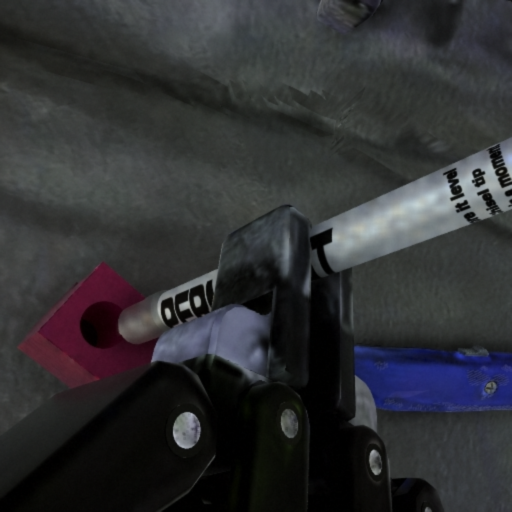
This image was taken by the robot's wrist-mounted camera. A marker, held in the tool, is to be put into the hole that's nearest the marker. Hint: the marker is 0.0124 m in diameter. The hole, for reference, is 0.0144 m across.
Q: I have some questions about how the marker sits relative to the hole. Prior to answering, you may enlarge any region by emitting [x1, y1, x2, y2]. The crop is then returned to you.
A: [40, 250, 250, 460]
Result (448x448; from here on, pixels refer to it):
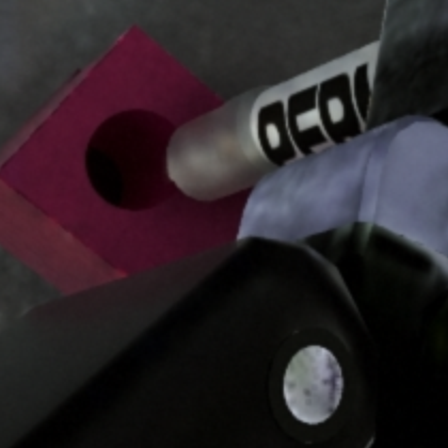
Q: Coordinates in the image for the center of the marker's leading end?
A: [172, 172]
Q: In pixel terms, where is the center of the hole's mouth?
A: [137, 159]
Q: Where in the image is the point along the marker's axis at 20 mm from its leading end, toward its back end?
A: [257, 138]
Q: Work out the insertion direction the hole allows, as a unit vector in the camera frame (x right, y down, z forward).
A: [-0.54, 0.26, 0.80]
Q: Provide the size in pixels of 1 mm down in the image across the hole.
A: 7.0
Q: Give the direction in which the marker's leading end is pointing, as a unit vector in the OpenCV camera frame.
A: [-0.73, 0.32, 0.60]
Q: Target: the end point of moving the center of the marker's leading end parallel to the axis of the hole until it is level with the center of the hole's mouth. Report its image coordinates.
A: [172, 172]
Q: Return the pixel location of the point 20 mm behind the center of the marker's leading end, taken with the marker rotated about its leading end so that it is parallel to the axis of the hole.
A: [220, 152]
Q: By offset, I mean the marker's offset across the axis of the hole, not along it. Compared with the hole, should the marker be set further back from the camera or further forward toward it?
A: Further forward
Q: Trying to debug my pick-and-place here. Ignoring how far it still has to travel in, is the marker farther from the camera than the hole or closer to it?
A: Farther
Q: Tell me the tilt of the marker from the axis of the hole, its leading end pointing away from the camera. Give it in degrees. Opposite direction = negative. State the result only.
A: -16
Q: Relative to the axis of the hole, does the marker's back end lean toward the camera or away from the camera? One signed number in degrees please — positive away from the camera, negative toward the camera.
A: 16
